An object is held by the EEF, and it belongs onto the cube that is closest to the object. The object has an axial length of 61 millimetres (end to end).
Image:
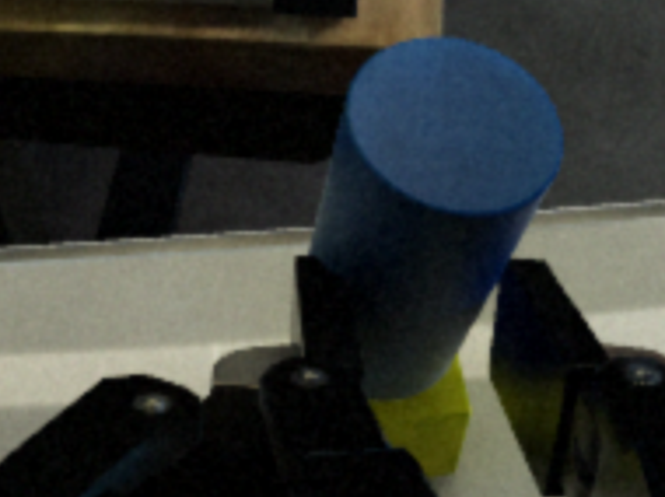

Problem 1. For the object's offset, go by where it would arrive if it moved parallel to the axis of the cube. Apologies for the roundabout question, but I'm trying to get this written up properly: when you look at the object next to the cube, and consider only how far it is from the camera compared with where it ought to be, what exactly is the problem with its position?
It's too far from the camera

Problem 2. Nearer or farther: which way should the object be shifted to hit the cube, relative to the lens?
Nearer

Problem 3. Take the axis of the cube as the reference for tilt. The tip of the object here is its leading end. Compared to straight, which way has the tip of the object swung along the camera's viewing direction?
Away from the camera

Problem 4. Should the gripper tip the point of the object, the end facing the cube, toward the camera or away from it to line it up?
Toward the camera

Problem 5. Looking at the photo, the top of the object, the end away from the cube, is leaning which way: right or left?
right

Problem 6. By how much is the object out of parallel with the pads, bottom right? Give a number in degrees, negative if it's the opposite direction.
-3.1
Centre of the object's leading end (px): (377,324)
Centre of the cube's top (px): (381,355)
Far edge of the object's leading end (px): (383,253)
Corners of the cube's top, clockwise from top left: (293,300), (442,281), (474,413), (314,435)
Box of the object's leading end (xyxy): [294, 252, 458, 402]
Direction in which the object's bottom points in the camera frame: [-0.13, 0.56, 0.82]
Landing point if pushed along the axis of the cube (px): (376,336)
